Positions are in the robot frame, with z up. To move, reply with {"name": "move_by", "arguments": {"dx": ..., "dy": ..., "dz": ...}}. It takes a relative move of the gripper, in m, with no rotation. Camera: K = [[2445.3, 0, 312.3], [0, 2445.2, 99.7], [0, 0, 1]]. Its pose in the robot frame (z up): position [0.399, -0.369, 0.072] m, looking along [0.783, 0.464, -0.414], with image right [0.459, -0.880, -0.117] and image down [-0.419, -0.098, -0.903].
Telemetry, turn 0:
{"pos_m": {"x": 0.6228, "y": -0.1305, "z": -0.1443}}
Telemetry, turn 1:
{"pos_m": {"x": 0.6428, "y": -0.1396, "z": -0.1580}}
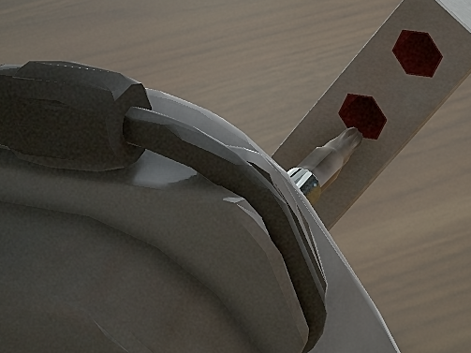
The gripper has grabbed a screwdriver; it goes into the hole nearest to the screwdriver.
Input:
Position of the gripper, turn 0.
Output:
{"x": 0.6228, "y": -0.1305, "z": -0.1443}

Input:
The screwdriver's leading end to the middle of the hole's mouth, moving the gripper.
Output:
{"name": "move_by", "arguments": {"dx": 0.0037, "dy": 0.0003, "dz": 0.0021}}

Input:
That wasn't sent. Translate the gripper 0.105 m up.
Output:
{"name": "move_by", "arguments": {"dx": 0.0000, "dy": 0.0000, "dz": 0.1050}}
